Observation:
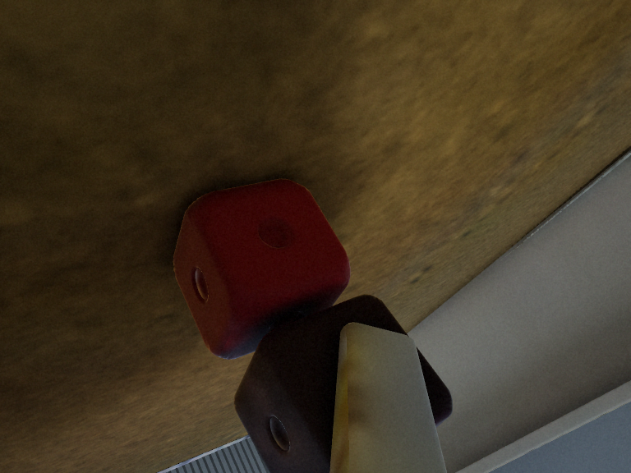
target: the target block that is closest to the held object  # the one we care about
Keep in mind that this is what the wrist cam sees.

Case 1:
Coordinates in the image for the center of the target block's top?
(286, 322)

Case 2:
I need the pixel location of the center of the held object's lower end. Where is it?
(299, 343)

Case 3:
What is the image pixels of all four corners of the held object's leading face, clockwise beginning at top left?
(259, 331), (373, 285), (329, 352), (228, 399)

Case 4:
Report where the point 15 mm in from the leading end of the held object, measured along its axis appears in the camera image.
(331, 392)

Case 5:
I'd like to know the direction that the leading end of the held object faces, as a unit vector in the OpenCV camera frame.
[-0.53, -0.73, 0.43]

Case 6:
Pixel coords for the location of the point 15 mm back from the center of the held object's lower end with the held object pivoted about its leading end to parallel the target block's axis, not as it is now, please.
(326, 396)

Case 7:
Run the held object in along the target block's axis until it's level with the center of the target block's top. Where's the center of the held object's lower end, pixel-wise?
(291, 328)

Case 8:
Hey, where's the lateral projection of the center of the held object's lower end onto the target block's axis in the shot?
(294, 337)

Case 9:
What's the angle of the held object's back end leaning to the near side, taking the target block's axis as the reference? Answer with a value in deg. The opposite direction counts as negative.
3

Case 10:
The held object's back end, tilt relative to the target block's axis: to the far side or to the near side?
Near side

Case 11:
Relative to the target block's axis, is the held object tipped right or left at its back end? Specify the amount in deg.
Right, 5°

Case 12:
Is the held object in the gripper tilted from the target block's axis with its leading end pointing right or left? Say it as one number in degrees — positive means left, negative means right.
5

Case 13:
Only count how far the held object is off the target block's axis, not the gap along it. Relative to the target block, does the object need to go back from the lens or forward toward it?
Forward toward the lens, 7.5 mm.

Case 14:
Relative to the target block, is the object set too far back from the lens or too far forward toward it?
Too far back from the lens, 7.5 mm.
